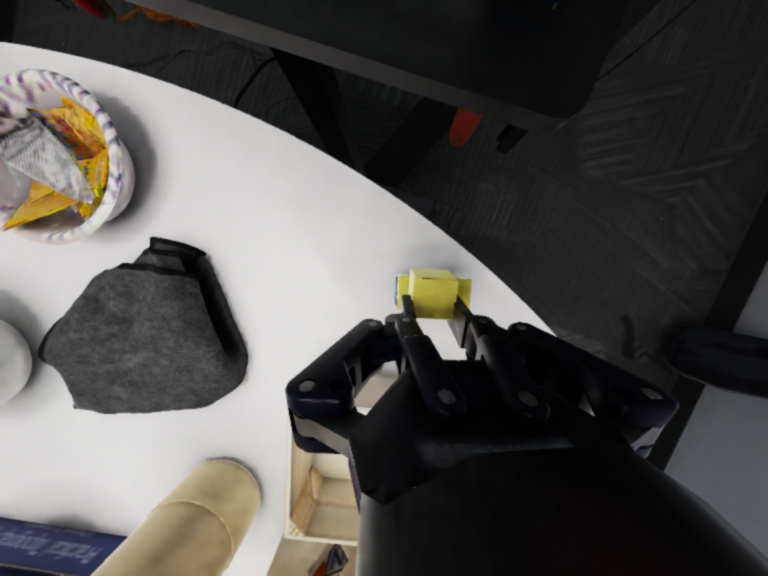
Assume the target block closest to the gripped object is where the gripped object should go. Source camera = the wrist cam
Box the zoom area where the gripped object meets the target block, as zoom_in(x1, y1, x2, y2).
zoom_in(350, 180, 530, 360)
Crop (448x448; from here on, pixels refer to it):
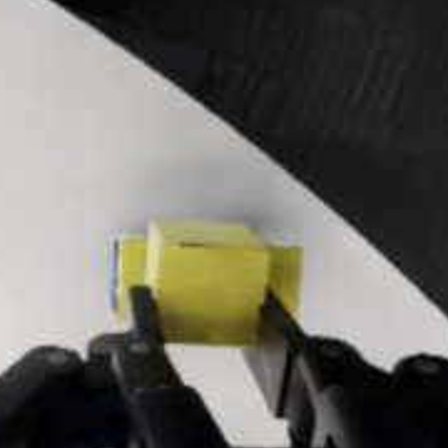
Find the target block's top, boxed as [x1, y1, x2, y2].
[116, 236, 304, 333]
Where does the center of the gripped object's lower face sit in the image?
(193, 266)
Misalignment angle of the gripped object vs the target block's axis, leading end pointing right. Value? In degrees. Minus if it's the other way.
-0.5
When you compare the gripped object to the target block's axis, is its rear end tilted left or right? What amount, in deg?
0.5 deg right
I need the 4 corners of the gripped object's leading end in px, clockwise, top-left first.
(150, 218), (248, 223), (235, 312), (142, 306)
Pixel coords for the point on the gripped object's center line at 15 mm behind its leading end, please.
(201, 282)
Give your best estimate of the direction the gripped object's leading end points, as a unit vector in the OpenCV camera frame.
[0.03, -0.32, 0.95]
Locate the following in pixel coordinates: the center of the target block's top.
(209, 285)
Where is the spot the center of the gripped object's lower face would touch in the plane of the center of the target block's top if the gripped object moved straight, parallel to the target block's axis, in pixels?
(191, 265)
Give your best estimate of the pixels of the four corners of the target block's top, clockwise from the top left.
(120, 236), (304, 246), (296, 333), (116, 323)
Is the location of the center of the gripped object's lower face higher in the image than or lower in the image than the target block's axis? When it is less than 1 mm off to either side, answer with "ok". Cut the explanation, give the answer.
higher
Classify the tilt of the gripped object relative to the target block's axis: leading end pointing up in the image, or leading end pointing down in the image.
up
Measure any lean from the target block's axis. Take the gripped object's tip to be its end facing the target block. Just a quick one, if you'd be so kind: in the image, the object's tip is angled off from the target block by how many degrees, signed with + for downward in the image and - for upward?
-13.4°
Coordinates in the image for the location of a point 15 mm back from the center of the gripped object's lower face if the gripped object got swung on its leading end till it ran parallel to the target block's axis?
(201, 270)
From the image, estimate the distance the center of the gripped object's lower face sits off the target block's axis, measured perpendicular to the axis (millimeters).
9
